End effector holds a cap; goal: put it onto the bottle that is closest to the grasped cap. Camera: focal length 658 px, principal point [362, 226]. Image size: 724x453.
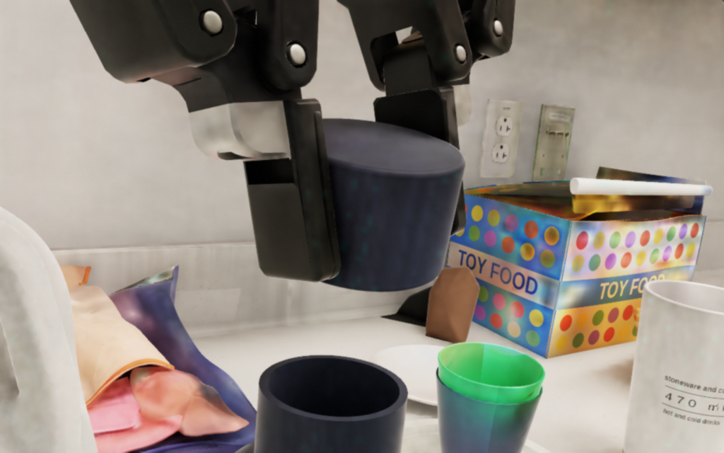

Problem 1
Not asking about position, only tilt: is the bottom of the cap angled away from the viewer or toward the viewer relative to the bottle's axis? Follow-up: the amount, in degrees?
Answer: Away, 11.0°

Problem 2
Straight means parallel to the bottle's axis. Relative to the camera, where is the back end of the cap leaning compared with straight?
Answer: Toward the camera

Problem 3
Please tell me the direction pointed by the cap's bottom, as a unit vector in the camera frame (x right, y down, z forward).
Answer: [-0.15, 0.91, 0.38]

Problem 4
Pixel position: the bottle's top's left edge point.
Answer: [258, 377]

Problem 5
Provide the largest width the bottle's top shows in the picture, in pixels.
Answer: 149 px

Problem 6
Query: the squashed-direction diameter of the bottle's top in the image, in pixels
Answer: 65 px

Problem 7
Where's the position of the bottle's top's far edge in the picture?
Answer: [337, 355]

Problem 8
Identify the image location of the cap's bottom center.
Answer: [358, 251]

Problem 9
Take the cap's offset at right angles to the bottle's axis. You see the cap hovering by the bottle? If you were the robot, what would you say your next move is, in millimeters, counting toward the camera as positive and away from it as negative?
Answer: +8 mm

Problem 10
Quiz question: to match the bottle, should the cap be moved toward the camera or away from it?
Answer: Toward it

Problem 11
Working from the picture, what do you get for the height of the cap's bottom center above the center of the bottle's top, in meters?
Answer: 0.032 m
